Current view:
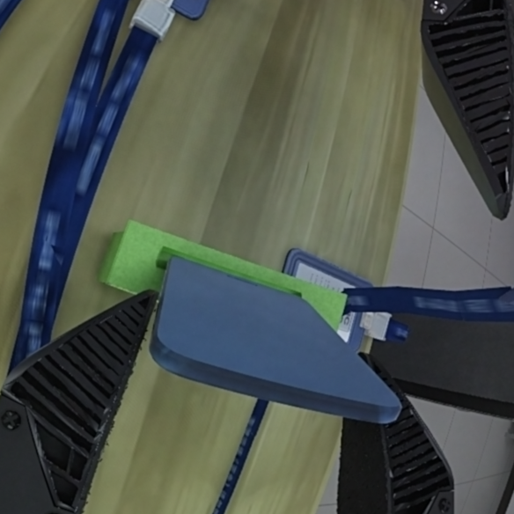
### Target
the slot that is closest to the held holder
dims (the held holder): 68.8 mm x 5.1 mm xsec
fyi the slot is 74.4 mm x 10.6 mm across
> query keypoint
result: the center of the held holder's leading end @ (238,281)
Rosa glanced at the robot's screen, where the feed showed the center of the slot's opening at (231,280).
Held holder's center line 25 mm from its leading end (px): (245,296)
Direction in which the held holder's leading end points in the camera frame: [-0.10, -0.09, 0.99]
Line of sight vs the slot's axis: 12°
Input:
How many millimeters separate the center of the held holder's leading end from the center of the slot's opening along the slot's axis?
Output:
Can't tell exactly when looking along the axis: roughly 0 to 13 mm. A look from the side would help.
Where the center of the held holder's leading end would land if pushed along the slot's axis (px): (236,281)
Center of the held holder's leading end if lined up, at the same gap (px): (232,280)
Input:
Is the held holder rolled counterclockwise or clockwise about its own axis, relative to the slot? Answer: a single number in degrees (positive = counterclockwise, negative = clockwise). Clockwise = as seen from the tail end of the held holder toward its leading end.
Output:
0
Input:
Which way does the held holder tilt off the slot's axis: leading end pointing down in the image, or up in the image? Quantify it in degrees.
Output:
17° up
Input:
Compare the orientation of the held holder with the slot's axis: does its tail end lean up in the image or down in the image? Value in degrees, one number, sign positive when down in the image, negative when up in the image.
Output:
17
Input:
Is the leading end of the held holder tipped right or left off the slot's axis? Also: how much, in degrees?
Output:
6° right
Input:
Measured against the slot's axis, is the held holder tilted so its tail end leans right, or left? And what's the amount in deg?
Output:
6° left
